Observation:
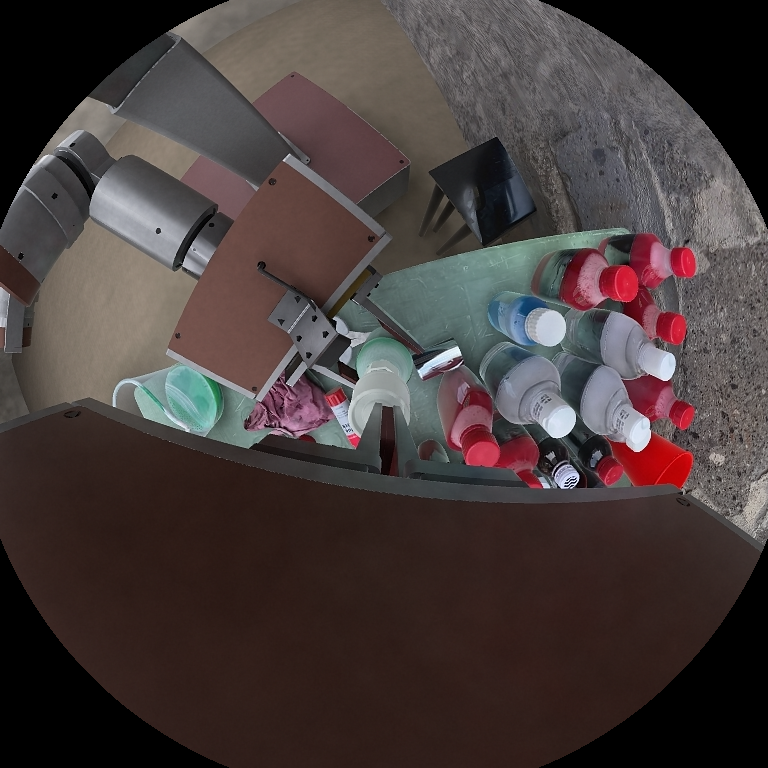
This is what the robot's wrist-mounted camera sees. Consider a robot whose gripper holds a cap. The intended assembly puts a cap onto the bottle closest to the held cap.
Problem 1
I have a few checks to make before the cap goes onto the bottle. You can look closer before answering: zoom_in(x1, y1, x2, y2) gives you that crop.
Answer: zoom_in(320, 310, 430, 420)
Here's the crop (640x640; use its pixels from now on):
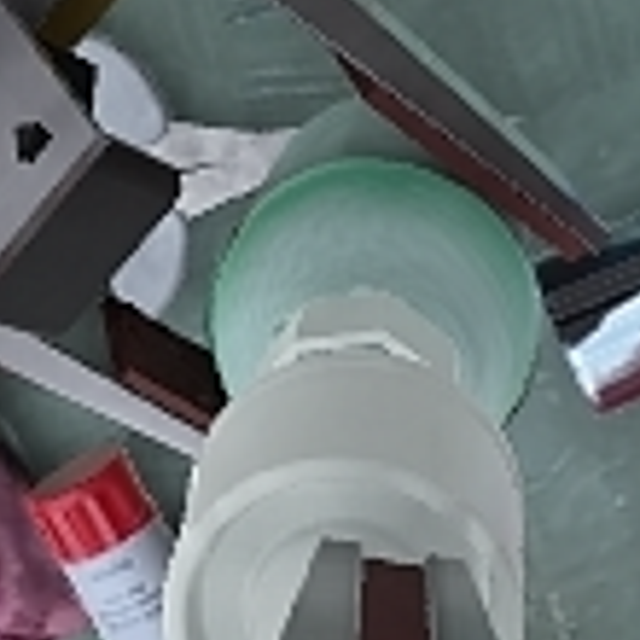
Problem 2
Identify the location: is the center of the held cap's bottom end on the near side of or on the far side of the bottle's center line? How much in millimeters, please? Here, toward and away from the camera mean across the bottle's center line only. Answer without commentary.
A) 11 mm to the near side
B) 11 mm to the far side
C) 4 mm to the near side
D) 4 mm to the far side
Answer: C
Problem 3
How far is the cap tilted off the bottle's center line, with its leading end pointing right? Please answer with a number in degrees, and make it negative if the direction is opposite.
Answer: -0.9
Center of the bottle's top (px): [352, 438]
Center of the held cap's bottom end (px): [357, 502]
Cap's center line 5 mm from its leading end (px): [354, 523]
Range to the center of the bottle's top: 18.5 cm
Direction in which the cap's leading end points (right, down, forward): [0.04, -0.35, 0.94]
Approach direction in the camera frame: [0.05, -0.33, 0.94]
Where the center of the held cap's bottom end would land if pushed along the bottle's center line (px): [372, 406]
